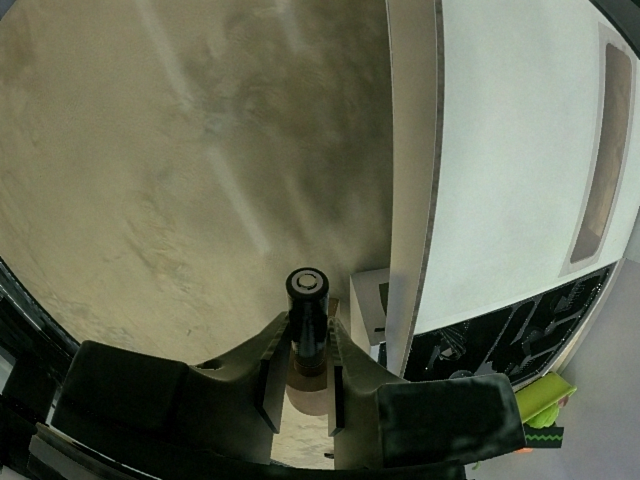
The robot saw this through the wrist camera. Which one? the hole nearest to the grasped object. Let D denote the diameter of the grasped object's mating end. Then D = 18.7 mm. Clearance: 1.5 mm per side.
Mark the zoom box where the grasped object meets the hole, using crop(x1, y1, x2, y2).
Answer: crop(210, 220, 380, 390)
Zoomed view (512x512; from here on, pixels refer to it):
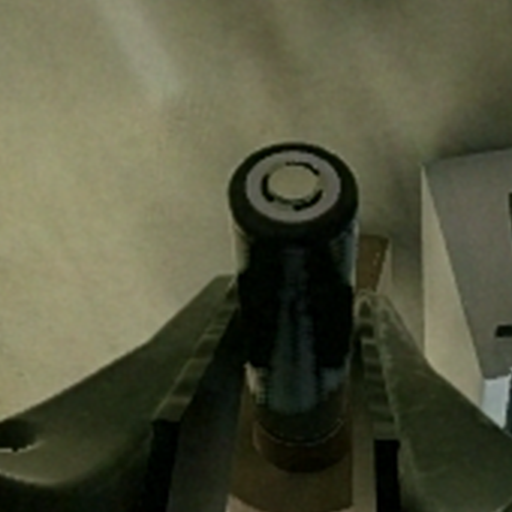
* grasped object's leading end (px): [299, 406]
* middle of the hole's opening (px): [305, 427]
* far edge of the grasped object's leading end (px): [292, 367]
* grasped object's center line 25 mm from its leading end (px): [297, 340]
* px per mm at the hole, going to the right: 4.9
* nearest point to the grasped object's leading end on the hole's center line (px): [300, 405]
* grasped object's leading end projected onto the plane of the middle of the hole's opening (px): [304, 429]
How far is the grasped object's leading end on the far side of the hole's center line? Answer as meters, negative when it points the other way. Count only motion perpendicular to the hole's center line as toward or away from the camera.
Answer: -0.0003
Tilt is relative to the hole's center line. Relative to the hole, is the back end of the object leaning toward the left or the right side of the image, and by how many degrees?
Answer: Toward the right side, 4 degrees
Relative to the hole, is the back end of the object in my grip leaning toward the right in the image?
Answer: Yes
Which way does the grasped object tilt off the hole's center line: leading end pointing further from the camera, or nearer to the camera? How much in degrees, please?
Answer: 6° further
